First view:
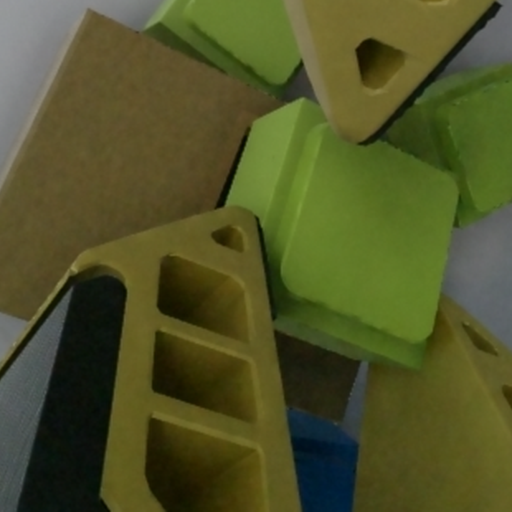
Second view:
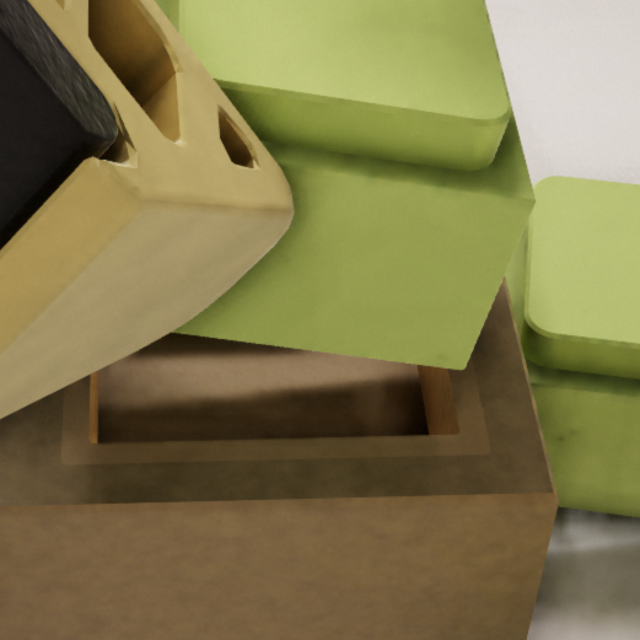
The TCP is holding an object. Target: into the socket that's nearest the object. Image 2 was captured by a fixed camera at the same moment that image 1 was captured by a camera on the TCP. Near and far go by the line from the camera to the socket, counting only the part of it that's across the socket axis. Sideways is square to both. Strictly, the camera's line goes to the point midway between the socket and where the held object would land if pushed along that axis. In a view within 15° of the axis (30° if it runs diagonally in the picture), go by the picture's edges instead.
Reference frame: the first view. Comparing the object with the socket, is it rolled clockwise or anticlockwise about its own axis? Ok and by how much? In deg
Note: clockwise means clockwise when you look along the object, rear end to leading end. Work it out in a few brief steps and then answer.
Across its leading end, its midline runs from (276, 329) to (327, 155)
Matched to the socket, that would run from (278, 330) to (325, 154)
So it's rolled about 1° clockwise
Answer: 1° clockwise
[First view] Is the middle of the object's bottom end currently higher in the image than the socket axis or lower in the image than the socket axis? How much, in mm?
1.0 mm higher
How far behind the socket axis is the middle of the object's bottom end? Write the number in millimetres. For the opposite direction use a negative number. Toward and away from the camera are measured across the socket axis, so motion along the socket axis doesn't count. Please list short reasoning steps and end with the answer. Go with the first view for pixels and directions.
The first view: leading end at (303, 237), socket at (289, 238)
The second view: leading end at (275, 226), socket at (263, 309)
Let g be the gap along the axis, d the offset away from the first view's camera, and s the offset downward in the first view
s ≈ -1.0 mm
In the first view it looks 2.2 mm out along the axis: 0.42 g + 0.91 d + 0.01 s = 2.2
In the second view it looks 7.6 mm out along the axis: 0.72 g - 0.69 d - 0.1 s = 7.6
Solving: g = 8.8 mm, d = -1.6 mm
Answer: -1.6
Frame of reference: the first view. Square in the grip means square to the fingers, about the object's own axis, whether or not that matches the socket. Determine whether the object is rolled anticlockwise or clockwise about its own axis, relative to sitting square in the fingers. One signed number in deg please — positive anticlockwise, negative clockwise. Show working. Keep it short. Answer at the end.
Across its leading end, its midline runs from (276, 329) to (327, 155)
Square in the fingers, that would run from (278, 329) to (325, 154)
So it's rolled about 1° clockwise
Answer: -1
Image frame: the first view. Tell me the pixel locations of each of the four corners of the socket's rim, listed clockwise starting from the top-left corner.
(247, 125), (385, 188), (332, 351), (179, 295)
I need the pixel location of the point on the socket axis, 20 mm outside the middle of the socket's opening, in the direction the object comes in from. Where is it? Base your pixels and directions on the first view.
(339, 255)
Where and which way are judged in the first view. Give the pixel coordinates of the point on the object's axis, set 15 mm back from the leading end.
(347, 231)
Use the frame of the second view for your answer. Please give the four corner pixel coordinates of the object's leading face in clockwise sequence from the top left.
(107, 98), (423, 145), (465, 372), (96, 324)
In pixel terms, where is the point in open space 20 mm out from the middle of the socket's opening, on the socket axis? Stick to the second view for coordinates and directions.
(269, 142)
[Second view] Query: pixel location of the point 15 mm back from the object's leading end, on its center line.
(313, 94)
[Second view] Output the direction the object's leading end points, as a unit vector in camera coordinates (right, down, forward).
[-0.18, 0.72, 0.67]
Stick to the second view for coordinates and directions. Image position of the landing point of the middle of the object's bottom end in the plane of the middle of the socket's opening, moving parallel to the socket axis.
(272, 296)
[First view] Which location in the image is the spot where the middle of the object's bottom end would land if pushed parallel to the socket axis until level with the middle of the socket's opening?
(283, 230)
